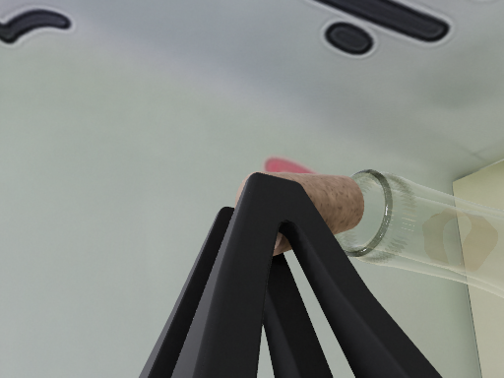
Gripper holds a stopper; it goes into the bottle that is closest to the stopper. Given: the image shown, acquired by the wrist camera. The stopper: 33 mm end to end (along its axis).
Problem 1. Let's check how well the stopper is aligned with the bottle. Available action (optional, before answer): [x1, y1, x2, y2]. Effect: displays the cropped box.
[270, 130, 410, 270]
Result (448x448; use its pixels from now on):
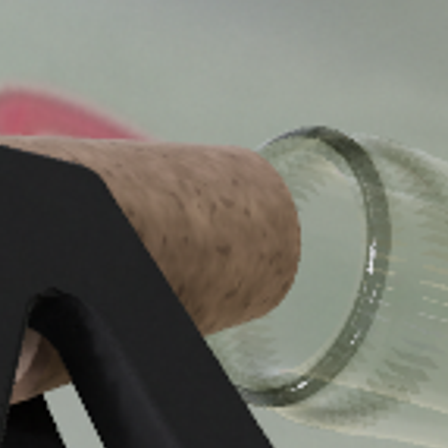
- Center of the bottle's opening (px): [275, 261]
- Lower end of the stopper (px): [237, 232]
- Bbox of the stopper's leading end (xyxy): [174, 144, 307, 320]
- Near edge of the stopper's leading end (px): [308, 245]
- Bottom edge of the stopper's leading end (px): [231, 318]
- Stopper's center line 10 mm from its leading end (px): [163, 243]
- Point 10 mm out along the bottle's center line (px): [193, 240]
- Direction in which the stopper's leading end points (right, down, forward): [0.80, -0.08, 0.60]
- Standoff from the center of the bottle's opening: 5.1 mm
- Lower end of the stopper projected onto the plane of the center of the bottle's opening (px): [279, 243]
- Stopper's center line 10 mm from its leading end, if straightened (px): [153, 209]

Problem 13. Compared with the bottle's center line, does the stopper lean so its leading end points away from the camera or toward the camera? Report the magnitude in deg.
Away, 12°

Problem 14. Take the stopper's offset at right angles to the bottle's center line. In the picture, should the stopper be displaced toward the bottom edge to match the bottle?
Yes
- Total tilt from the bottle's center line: 20°
